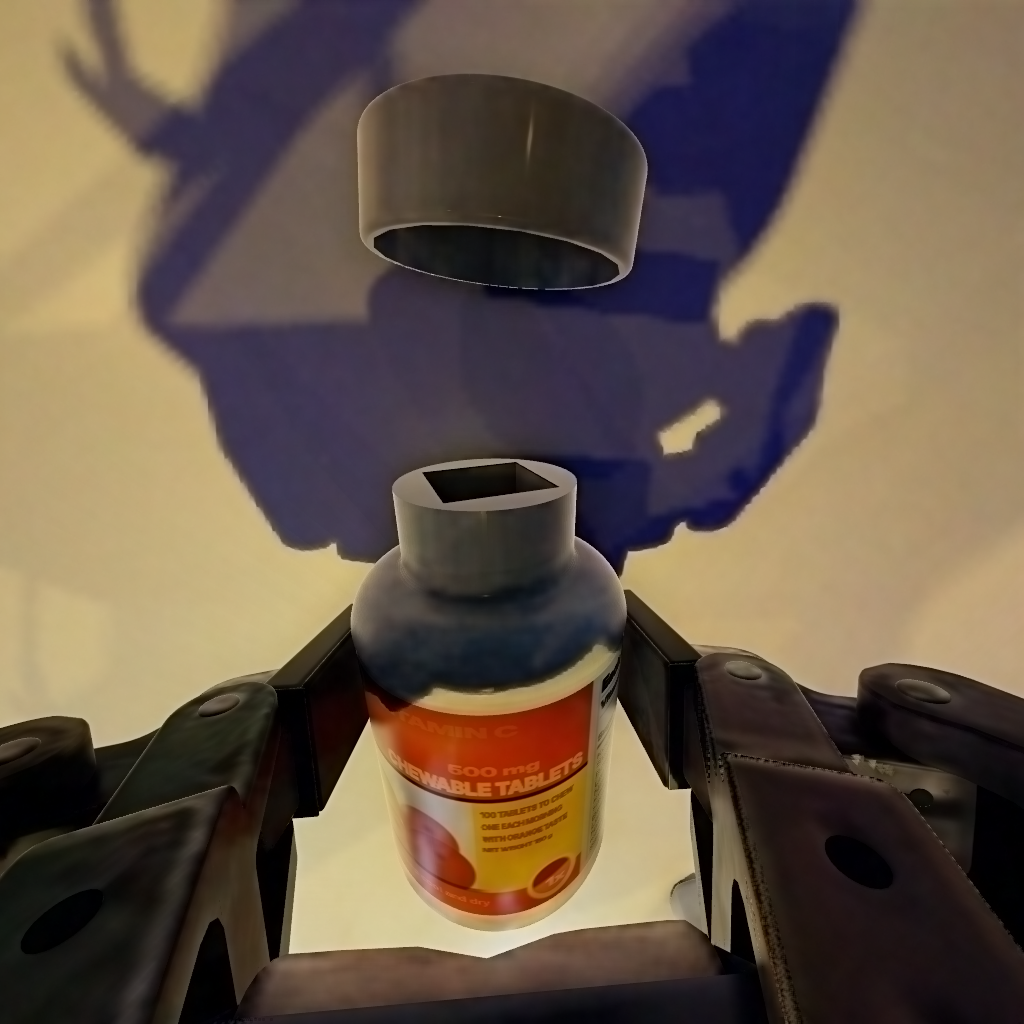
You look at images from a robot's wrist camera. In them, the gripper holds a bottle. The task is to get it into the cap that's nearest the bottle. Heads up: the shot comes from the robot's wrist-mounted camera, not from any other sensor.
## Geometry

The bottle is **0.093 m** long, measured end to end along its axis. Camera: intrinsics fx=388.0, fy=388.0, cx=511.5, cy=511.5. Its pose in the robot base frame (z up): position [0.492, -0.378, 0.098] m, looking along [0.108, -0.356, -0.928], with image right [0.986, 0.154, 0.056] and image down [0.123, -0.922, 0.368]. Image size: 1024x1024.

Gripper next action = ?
Swing the bottle's rear end 6° left, pivoting on its leading end. Shift the bottle 2.2 mm closer to the camera. Then guide it straight in.
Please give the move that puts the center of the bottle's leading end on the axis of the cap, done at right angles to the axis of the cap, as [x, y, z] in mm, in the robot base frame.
[-0.4, 0.0, 2.2]
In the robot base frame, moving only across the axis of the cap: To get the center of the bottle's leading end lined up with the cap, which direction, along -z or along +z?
+z
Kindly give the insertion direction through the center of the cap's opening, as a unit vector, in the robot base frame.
[-0.06, 1.00, 0.00]
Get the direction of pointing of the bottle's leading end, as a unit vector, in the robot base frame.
[-0.17, 0.99, -0.01]
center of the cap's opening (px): (498, 264)
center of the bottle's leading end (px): (485, 479)
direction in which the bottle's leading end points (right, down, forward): [-0.02, -0.93, -0.36]
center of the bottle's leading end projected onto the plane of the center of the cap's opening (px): (500, 268)
